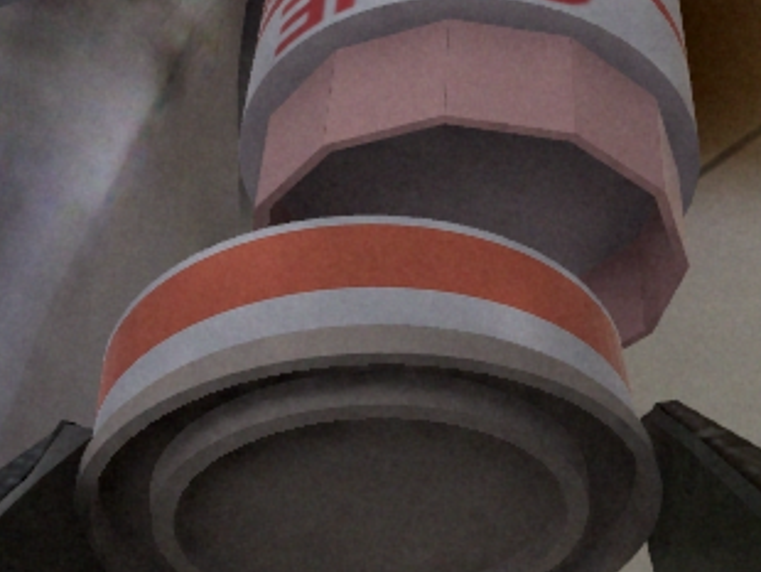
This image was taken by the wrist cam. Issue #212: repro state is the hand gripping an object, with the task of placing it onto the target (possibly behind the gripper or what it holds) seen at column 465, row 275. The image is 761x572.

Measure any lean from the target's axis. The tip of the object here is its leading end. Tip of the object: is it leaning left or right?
Left.
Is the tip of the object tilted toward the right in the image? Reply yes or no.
no
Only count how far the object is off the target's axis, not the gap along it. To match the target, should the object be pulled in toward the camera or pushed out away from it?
Pulled in
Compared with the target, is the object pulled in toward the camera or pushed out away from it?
Pushed out
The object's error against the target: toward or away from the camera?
Away
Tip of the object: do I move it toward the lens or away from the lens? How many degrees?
Toward the lens, 4°
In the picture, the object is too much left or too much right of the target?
Too much left
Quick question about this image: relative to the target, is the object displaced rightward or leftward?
It's displaced leftward.
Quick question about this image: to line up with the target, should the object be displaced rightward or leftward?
It should be displaced rightward.
